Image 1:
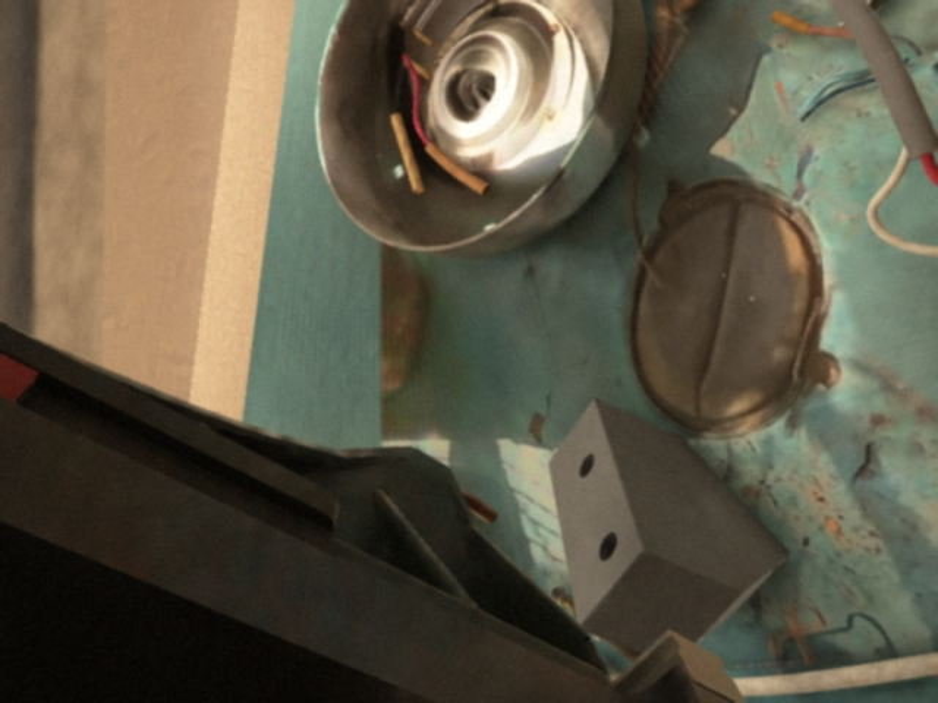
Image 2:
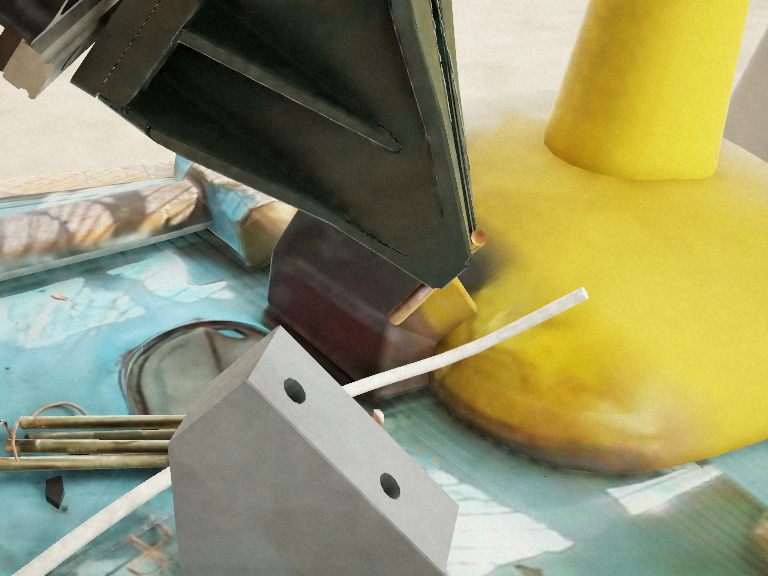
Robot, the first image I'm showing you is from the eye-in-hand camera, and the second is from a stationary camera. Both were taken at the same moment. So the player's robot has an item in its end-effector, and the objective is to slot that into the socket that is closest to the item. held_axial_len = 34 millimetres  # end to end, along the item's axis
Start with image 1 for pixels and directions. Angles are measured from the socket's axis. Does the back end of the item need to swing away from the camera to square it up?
Yes

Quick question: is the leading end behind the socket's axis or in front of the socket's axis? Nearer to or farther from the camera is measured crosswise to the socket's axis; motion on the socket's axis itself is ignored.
behind

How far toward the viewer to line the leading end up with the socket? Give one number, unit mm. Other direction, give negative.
6.2

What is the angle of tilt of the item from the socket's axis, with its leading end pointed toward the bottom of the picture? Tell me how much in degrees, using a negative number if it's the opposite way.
6
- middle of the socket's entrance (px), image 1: (607, 546)
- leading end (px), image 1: (493, 517)
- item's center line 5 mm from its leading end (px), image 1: (478, 508)
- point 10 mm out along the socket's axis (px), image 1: (573, 532)
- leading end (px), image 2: (393, 318)
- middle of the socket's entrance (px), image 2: (294, 390)
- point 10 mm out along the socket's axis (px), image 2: (324, 367)
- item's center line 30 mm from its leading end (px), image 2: (472, 243)
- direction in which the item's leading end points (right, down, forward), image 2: [-0.56, 0.56, 0.62]
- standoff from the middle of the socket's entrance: 28.3 mm
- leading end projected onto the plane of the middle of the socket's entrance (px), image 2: (310, 384)
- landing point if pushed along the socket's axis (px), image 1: (591, 557)

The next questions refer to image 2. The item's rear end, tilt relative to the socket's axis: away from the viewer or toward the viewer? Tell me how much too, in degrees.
toward, 14°

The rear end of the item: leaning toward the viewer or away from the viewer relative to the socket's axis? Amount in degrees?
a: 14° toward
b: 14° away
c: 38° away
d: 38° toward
a
